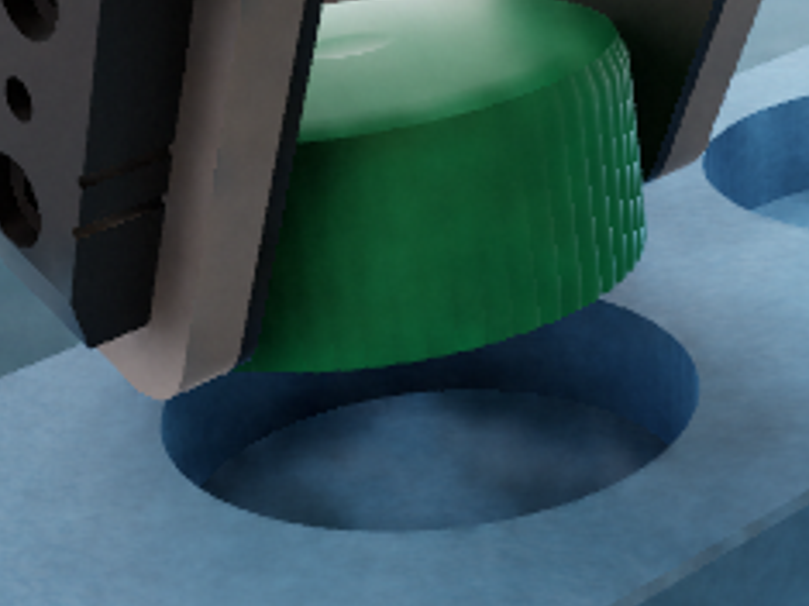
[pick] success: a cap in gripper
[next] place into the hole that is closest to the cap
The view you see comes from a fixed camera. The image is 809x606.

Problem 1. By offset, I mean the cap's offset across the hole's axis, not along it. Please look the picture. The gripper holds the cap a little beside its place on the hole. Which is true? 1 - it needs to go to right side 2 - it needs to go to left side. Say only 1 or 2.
1
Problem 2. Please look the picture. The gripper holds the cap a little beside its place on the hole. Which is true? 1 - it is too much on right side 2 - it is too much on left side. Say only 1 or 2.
2
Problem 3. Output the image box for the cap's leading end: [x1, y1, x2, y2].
[119, 179, 646, 374]
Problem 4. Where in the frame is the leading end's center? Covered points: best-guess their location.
[378, 266]
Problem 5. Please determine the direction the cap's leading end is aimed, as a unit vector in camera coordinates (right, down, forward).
[0.16, 0.91, 0.39]
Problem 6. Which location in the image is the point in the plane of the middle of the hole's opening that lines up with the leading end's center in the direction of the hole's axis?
[389, 378]
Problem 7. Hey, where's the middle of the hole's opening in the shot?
[425, 393]
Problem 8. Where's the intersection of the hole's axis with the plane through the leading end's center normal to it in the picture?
[414, 278]
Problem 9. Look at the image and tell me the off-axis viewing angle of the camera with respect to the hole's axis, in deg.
63 degrees
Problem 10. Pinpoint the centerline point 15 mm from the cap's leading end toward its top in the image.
[351, 82]
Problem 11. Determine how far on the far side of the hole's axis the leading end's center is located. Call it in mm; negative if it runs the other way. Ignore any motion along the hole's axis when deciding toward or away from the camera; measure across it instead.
3.3
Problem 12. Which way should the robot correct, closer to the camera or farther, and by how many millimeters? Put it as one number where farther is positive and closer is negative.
-3.3 mm
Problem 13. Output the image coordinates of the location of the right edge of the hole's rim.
[695, 366]
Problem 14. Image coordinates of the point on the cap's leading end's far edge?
[373, 186]
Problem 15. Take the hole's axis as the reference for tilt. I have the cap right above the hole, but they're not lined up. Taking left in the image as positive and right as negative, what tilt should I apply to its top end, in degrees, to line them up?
-2°
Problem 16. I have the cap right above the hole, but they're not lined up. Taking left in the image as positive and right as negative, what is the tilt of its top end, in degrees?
2°
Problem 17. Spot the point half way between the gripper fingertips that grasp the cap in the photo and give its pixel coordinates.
[375, 158]
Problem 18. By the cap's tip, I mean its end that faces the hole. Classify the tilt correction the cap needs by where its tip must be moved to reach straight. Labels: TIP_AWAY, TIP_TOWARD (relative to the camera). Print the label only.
TIP_AWAY
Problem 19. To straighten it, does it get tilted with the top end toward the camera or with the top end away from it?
Top toward
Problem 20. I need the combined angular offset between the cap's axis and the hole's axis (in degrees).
4 degrees
